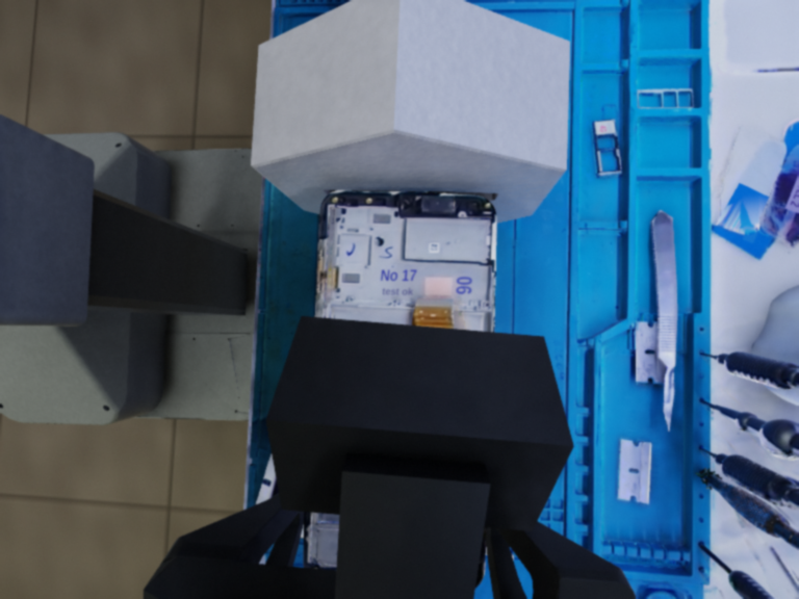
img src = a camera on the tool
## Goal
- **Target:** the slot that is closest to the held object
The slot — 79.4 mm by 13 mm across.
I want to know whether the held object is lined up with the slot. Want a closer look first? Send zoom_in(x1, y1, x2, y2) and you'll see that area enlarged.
zoom_in(180, 60, 580, 460)
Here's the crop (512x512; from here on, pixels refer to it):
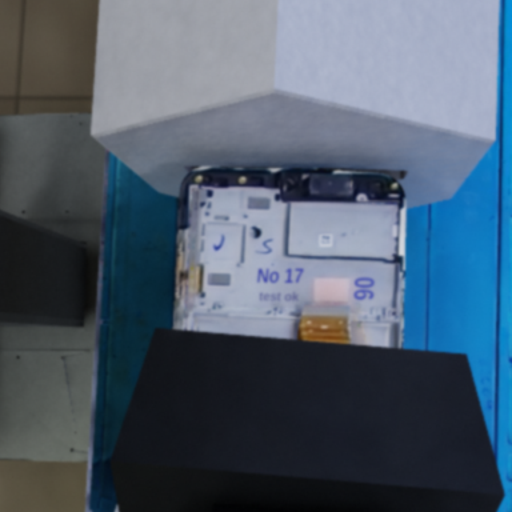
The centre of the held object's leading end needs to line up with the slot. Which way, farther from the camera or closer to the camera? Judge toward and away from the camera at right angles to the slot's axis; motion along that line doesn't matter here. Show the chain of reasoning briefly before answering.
Leading end at (293, 169), slot at (295, 172)
Gap along the axis ≈ 3.9 mm
Pushed straight in, it lands at (293, 158)
Its miss has a component of 14.1 px closer to the camera
Scale that way ≈ 0.84 px/mm
Offset = 14.1 / 0.84 = 16.8 mm
So: farther
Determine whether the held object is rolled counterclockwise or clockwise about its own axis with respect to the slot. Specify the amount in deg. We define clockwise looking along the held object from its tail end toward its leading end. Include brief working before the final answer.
Across its leading end, its midline runs from (198, 166) to (389, 173)
Matched to the slot, that would run from (199, 168) to (390, 171)
So it's rolled about 5° clockwise
So: clockwise, 5°
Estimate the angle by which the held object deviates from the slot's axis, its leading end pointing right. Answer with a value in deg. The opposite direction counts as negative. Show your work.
Leading end at (293, 169)
50 mm back along its center line: (286, 320)
If it were straight, that would be at (286, 319)
The difference has a component of 0.3 px right
At about 3.05 px/mm, that's 0.3 / 3.05 = 0.1 mm
Its tail end leans asin(0.1 / 50) = 0° that way
So: 0
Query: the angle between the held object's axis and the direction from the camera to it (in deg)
74°
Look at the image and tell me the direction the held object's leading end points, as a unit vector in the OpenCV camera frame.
[0.04, -1.00, 0.05]
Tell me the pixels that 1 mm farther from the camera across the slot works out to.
0.8
